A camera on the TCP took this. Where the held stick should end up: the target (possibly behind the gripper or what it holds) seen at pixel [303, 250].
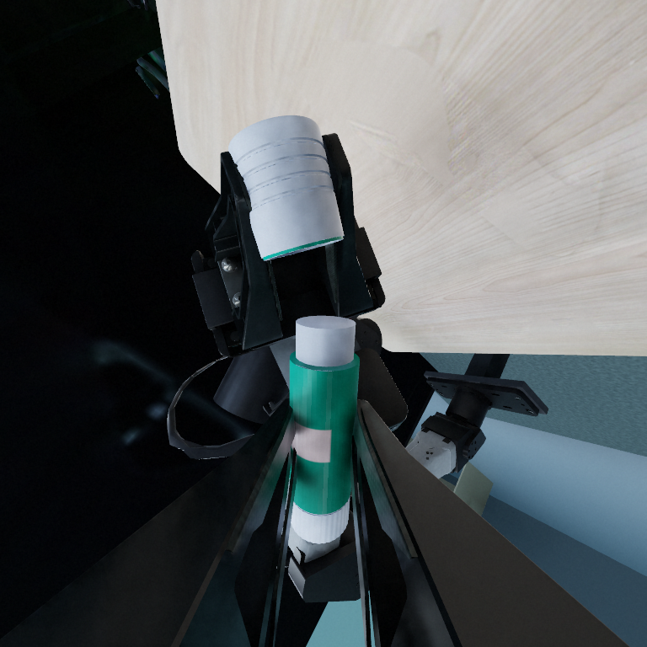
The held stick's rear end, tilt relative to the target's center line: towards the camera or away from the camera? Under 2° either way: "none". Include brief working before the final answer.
If it were straight, the held stick would be seen about 104° from end-on
It's seen about 103° from end-on
Its rear end leans 104 - 103 = 1° towards the camera, so its leading end points away from the camera
Answer: none
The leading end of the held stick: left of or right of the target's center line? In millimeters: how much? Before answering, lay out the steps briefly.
Leading end at (325, 321), target at (303, 250)
Gap along the axis ≈ 23.9 mm
Pushed straight in, it lands at (306, 249)
Its miss has a component of 2.9 px right
Scale that way ≈ 3.31 px/mm
Offset = 2.9 / 3.31 = 0.9 mm
Answer: right, 0.9 mm
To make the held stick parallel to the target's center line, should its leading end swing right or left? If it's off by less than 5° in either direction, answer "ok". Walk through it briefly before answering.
Leading end at (325, 321)
50 mm back along its center line: (321, 450)
If it were straight, that would be at (358, 444)
The difference has a component of 37.6 px left
At about 2.63 px/mm, that's 37.6 / 2.63 = 14.3 mm
Its rear end leans asin(14.3 / 50) = 17° that way, so its leading end points right
Answer: left
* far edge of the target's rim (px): (304, 251)
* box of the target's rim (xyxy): [268, 240, 339, 259]
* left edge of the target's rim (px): (268, 259)
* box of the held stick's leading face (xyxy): [296, 315, 355, 329]
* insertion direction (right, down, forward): [-0.25, -0.93, -0.25]
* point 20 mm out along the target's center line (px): (321, 314)
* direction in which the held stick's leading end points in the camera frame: [0.03, -0.97, -0.23]
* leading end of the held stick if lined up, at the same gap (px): (324, 325)
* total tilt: 17°
